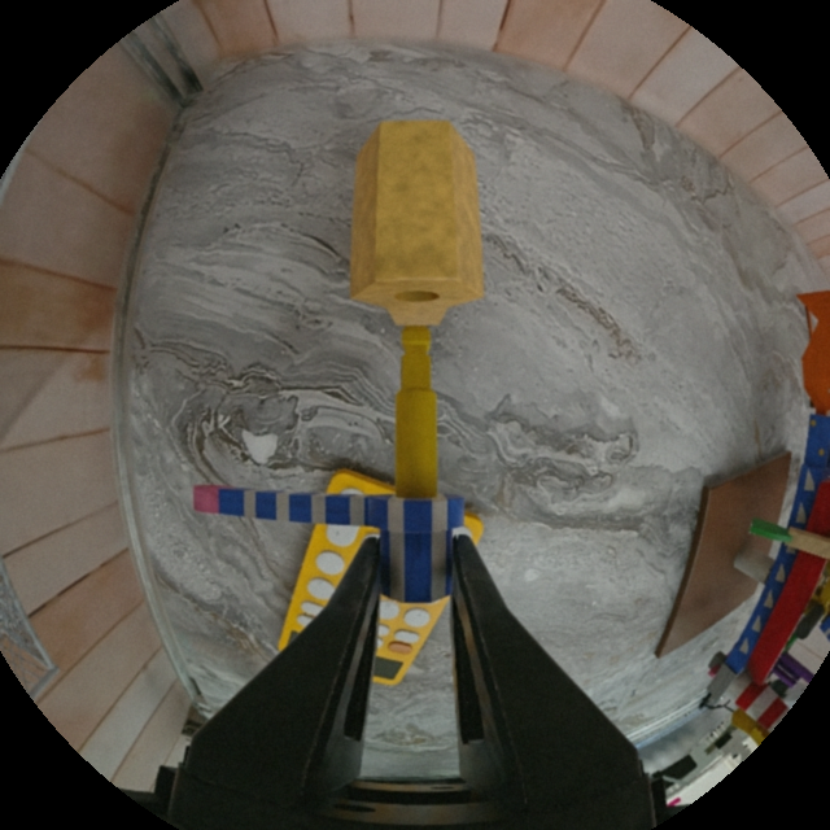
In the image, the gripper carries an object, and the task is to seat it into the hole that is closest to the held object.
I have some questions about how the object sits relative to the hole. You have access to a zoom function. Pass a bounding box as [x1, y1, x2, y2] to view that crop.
[290, 250, 520, 480]
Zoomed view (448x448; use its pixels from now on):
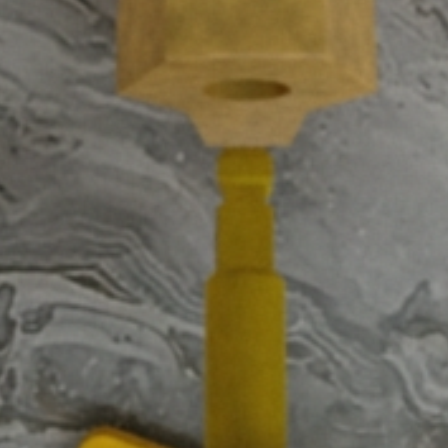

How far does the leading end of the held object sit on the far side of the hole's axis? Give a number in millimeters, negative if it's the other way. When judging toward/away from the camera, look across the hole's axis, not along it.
-3.1

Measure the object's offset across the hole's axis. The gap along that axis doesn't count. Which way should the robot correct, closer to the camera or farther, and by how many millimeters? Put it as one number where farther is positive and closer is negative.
+3.1 mm

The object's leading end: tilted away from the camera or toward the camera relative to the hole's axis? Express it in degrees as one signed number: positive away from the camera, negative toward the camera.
16

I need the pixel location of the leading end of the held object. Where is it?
(244, 153)

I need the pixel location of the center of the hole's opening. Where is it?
(246, 90)

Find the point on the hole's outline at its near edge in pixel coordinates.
(246, 79)

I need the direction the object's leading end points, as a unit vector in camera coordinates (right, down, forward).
[0.00, -0.99, 0.16]

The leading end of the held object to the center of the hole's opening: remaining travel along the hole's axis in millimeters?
11.2 mm

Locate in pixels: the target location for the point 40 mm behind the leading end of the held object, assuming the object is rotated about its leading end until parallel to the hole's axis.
(246, 401)

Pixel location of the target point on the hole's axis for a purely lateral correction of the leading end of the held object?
(247, 156)

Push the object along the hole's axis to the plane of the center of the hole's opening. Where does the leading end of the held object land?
(244, 85)

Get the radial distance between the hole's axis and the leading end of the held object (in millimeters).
3.2 mm
